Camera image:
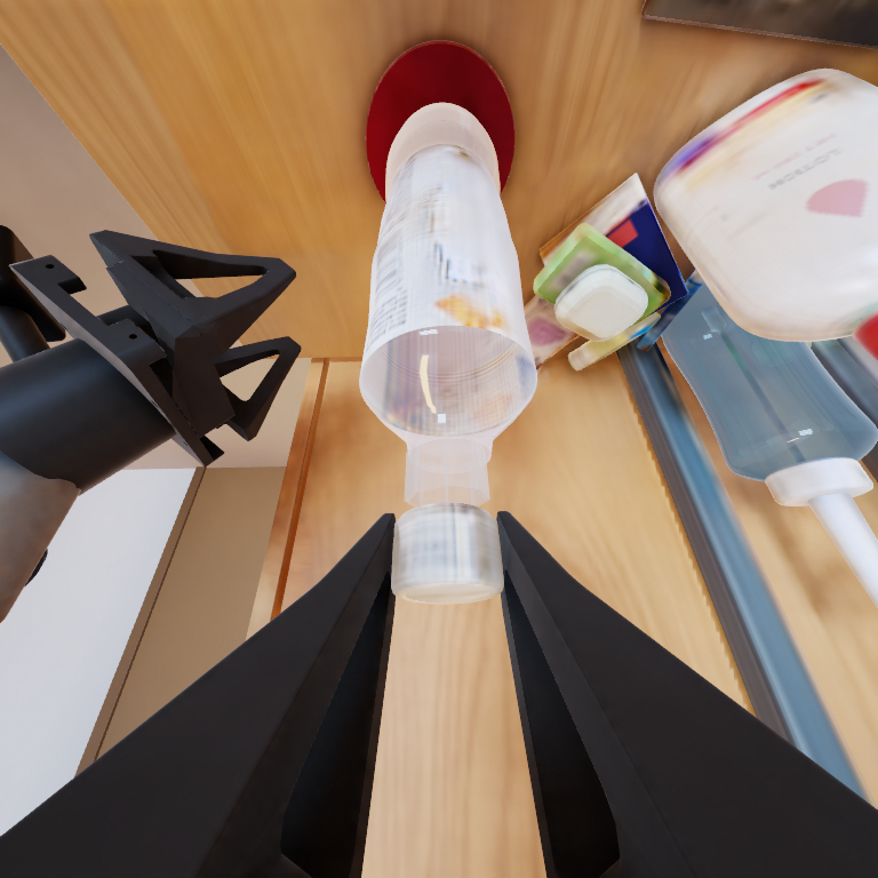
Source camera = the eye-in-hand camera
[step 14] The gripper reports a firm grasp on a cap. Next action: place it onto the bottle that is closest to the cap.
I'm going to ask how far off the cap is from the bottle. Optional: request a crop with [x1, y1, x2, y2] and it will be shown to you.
[340, 460, 530, 650]
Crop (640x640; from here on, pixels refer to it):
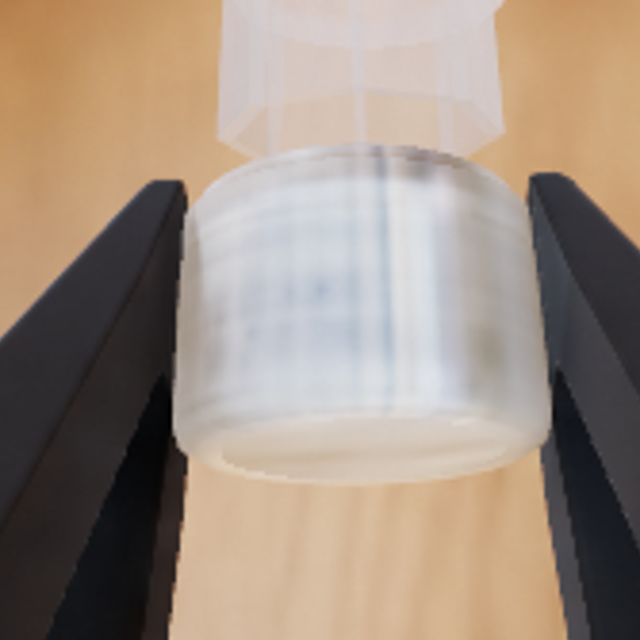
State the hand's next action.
Tilt the cap's tail end 8 deg away from the viewer, pivoting on its leading end. Move the cap 4.8 mm toward the viewer. Then guide it straight on.
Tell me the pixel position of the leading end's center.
(356, 207)
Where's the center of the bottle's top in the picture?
(359, 136)
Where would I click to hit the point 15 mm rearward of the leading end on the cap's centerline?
(361, 392)
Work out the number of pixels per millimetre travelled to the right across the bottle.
11.9
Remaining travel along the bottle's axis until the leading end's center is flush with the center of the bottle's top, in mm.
4.8 mm
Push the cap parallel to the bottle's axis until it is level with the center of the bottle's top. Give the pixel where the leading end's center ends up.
(355, 154)
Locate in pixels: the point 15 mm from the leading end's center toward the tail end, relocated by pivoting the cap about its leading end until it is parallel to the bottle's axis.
(359, 397)
